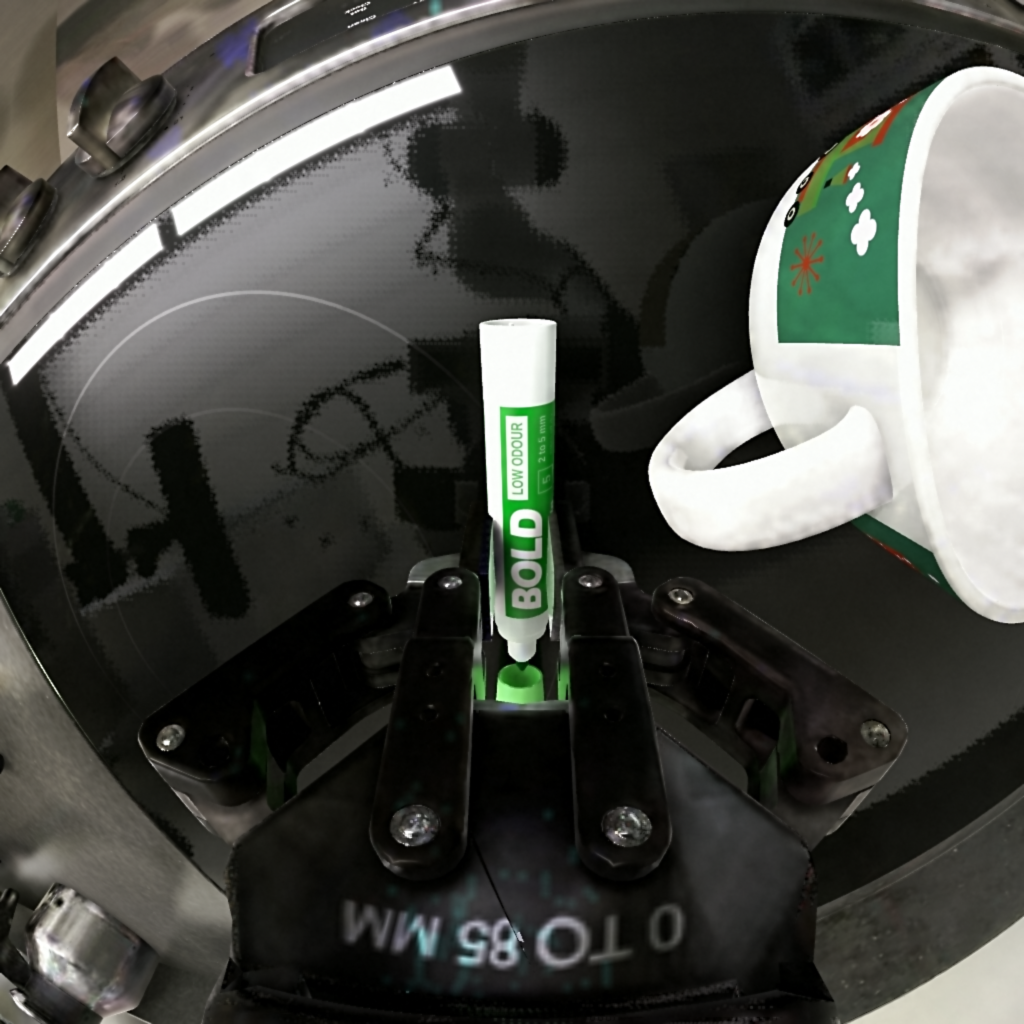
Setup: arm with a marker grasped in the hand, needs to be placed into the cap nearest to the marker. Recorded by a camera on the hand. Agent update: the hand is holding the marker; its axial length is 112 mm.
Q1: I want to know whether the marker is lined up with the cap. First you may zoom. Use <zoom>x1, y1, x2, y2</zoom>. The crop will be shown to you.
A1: <zoom>440, 570, 590, 720</zoom>
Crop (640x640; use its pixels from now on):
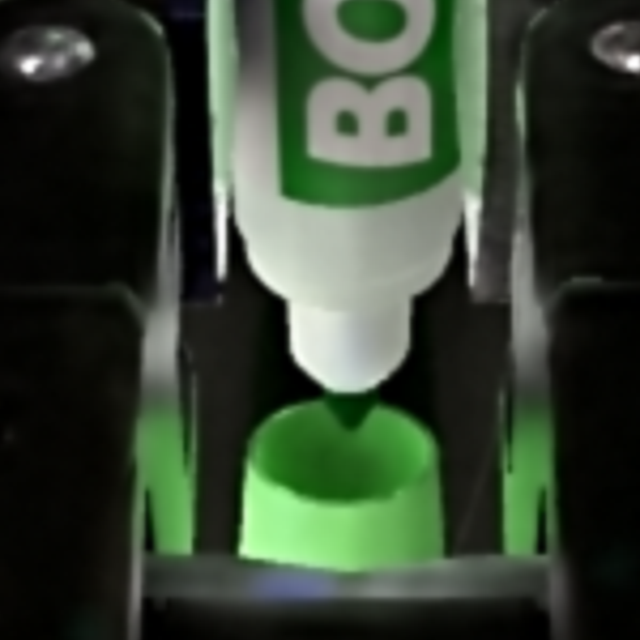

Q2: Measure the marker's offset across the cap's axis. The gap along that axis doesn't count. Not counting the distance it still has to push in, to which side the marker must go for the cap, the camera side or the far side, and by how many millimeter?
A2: To the camera side, 2.6 mm.

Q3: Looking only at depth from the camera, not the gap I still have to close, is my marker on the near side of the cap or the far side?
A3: It's on the far side.

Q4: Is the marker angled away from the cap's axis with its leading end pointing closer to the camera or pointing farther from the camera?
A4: Farther

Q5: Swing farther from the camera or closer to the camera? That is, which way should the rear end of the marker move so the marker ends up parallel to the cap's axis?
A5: Farther

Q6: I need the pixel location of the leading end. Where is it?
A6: [350, 424]

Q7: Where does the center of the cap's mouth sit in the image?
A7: [342, 450]

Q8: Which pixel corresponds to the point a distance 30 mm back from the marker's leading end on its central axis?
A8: [347, 130]

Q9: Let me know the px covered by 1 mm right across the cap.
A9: 12.6

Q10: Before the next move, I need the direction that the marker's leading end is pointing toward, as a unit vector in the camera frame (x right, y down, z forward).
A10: [0.02, 0.89, 0.46]

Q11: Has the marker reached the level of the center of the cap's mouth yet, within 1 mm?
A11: Yes

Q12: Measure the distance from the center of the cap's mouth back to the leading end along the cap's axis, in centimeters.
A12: 0.08 cm

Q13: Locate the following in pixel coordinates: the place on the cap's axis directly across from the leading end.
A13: [342, 442]

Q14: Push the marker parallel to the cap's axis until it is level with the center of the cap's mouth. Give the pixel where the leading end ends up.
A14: [350, 431]
